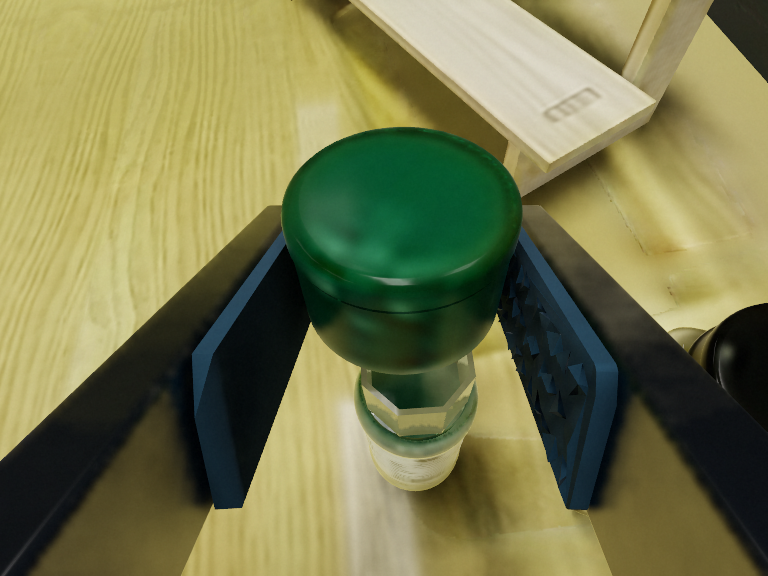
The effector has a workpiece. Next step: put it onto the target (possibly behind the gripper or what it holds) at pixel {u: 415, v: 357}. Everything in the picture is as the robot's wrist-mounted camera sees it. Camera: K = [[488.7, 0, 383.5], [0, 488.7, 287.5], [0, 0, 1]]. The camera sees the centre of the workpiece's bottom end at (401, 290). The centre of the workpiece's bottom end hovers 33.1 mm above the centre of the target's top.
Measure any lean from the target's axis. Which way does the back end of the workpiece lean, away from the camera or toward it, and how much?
Away from the camera, 8 degrees.
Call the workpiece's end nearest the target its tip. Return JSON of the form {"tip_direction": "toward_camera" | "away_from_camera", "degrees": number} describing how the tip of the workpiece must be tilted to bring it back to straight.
{"tip_direction": "away_from_camera", "degrees": 8}
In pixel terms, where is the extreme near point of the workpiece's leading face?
(400, 376)
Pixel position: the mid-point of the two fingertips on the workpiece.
(402, 254)
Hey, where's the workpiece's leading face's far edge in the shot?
(402, 223)
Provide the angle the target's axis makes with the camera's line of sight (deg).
22 degrees
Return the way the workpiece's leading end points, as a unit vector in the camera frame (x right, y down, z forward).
[0.04, 0.61, 0.79]
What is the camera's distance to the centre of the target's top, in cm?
11.9 cm
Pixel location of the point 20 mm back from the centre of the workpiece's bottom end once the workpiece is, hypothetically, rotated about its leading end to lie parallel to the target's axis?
(400, 223)
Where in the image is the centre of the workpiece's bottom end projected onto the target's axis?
(418, 289)
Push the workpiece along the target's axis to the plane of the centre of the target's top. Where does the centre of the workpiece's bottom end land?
(403, 358)
